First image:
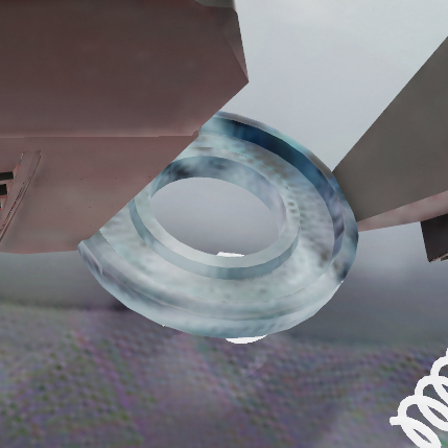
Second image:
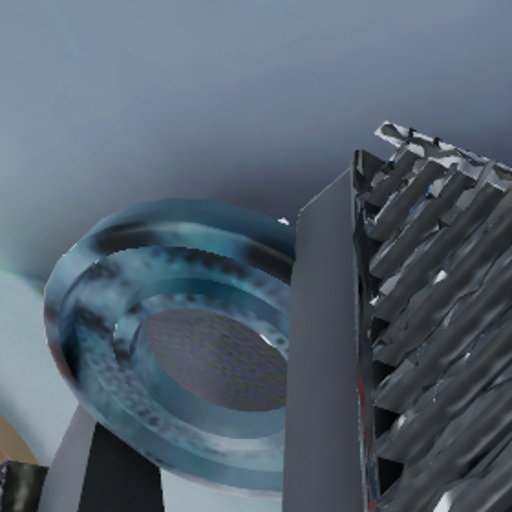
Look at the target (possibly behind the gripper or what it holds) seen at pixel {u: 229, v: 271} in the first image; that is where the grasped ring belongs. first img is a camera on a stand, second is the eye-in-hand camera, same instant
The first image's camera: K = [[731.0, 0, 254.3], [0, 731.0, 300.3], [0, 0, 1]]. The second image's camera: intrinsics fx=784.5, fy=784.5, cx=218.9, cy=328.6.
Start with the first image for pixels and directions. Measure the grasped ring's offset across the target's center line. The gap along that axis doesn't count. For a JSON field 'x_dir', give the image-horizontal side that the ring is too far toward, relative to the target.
left
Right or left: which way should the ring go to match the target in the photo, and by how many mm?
Right, 2.8 mm
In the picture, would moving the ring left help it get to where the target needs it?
No
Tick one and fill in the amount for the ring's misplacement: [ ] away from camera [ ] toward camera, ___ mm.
Away from camera, 4.4 mm
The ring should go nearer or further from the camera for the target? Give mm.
Nearer, 4.4 mm.
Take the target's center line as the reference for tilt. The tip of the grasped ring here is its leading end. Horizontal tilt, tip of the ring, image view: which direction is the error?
Left
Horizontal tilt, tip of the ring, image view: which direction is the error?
Left
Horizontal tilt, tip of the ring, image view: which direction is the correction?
Right
